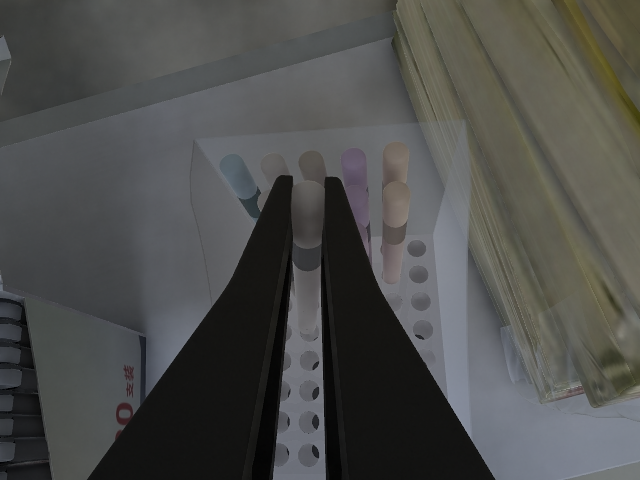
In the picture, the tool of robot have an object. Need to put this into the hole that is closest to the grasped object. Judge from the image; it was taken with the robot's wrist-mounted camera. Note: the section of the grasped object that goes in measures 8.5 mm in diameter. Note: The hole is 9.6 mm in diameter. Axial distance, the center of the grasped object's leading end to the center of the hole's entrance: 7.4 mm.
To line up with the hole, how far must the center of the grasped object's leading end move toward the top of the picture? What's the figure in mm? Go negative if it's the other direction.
-1.6
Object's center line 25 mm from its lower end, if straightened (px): [297, 315]
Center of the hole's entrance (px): [309, 331]
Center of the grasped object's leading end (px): [306, 325]
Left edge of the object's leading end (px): [297, 325]
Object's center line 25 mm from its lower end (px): [307, 314]

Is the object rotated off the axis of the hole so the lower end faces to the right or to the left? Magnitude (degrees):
9° left
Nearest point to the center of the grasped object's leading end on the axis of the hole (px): [307, 329]
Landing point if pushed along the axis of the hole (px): [309, 328]

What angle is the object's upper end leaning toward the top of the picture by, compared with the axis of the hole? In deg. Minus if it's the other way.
1
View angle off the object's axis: 11°
